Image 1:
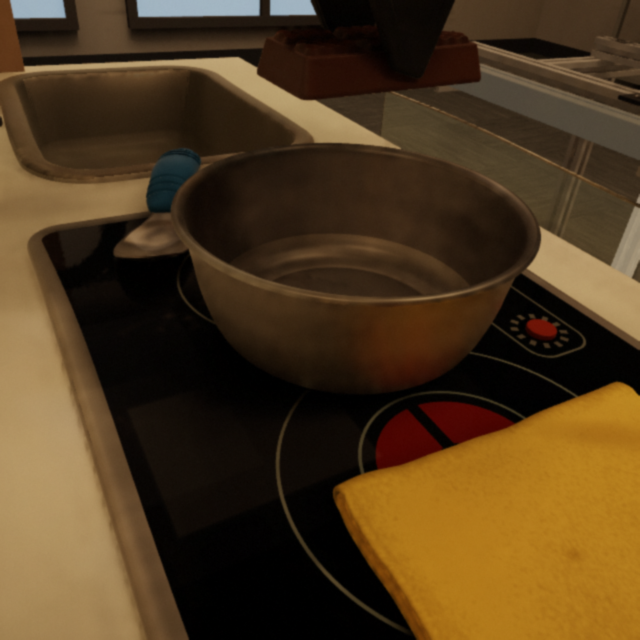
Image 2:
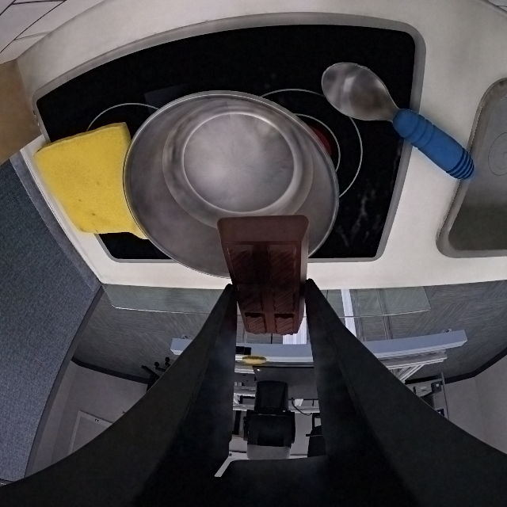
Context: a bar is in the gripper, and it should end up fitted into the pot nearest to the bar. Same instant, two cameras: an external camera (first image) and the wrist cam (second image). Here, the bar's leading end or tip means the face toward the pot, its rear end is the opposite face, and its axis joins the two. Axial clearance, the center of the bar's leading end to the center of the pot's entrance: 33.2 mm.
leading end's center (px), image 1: (370, 77)
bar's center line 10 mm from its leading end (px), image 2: (267, 295)
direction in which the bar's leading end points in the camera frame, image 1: [-0.05, 0.81, 0.58]
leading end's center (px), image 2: (268, 277)
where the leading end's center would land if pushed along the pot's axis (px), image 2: (271, 230)
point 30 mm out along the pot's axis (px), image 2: (213, 248)
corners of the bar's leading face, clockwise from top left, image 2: (215, 217), (309, 214), (303, 317), (243, 316)
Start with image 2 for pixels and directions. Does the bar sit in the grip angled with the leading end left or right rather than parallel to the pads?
right
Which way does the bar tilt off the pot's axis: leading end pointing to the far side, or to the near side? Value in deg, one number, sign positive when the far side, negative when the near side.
1
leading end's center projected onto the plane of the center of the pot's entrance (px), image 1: (360, 171)
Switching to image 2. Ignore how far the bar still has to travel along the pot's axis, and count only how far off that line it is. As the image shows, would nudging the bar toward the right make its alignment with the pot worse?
Yes
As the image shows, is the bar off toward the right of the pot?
Yes
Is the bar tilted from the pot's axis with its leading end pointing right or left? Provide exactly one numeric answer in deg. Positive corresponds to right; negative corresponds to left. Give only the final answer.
0
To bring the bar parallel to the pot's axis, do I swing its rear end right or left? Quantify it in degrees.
0 degrees
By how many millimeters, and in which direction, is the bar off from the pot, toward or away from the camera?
10.3 mm away from the camera
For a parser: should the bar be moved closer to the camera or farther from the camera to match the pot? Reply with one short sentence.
It should be moved closer to the camera.
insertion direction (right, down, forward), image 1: [-0.06, 0.82, 0.57]
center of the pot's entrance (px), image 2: (225, 207)
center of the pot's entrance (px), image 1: (356, 202)
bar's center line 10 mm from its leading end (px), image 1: (373, 45)
